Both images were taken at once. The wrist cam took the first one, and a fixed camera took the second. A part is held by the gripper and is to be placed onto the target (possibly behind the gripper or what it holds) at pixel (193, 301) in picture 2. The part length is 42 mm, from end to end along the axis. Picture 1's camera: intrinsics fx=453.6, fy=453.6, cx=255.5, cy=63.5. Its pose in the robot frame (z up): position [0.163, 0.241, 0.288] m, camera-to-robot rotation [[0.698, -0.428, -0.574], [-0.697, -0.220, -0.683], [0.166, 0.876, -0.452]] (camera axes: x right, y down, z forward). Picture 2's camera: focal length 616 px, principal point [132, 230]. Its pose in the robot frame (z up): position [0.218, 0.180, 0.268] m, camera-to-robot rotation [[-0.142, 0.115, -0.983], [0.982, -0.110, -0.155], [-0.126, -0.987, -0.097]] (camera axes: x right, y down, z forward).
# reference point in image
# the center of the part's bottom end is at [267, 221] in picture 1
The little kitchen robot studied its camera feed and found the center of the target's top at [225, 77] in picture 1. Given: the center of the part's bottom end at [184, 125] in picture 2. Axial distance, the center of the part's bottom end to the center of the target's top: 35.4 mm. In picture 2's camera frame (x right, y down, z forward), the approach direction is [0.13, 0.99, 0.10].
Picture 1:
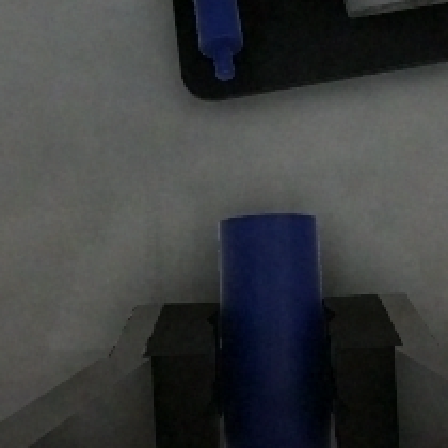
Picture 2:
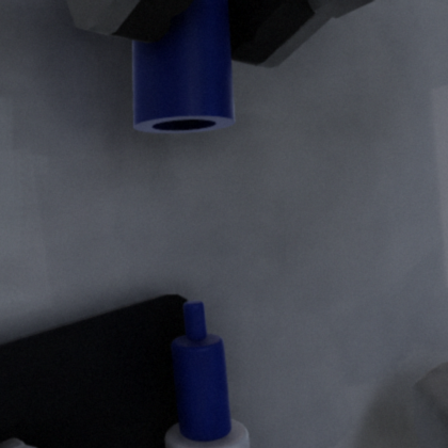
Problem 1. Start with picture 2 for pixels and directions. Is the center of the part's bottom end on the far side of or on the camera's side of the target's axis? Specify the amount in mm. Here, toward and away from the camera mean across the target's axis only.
8 mm to the camera's side

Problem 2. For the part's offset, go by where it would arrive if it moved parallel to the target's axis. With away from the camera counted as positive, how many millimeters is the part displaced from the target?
-8 mm

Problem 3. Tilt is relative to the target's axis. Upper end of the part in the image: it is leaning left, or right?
right

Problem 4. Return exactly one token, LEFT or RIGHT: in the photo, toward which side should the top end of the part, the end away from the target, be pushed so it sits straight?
LEFT

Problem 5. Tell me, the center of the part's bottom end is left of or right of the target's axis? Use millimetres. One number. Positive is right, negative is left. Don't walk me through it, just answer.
2

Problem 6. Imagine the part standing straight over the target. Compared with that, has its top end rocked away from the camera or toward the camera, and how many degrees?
Away from the camera, 6 degrees.

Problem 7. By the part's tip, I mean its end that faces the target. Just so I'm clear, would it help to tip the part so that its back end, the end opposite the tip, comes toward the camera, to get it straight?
Yes

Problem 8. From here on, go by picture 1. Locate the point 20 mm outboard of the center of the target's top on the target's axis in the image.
[237, 157]

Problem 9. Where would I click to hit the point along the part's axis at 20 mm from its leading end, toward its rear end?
[273, 342]

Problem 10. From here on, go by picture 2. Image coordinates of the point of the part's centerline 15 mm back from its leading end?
[181, 45]

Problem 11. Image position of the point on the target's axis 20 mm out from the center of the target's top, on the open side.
[181, 205]

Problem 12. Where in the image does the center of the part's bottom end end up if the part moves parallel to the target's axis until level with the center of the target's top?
[205, 309]

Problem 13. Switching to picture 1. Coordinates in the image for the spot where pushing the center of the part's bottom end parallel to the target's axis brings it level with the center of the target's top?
[239, 60]
